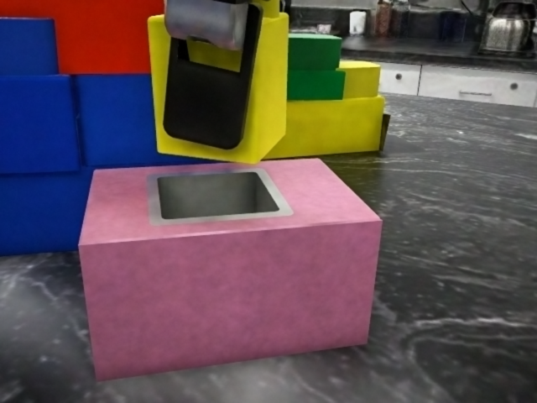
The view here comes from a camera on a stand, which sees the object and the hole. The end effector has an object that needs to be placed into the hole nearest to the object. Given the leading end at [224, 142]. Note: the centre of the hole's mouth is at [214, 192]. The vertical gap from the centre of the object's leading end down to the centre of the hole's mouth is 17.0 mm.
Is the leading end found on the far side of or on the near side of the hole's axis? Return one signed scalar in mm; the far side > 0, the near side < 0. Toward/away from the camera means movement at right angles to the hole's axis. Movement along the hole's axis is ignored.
0.3

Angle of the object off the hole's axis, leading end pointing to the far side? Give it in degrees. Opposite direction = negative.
1

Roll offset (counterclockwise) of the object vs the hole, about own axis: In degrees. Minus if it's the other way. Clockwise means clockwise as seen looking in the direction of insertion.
-31

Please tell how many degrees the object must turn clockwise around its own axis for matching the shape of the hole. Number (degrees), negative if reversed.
-31

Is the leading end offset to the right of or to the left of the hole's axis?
Right
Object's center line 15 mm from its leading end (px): [223, 95]
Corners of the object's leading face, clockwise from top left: [155, 152], [199, 124], [286, 133], [256, 165]
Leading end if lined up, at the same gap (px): [213, 142]
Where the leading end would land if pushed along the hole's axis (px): [225, 192]
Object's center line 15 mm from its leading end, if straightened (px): [224, 94]
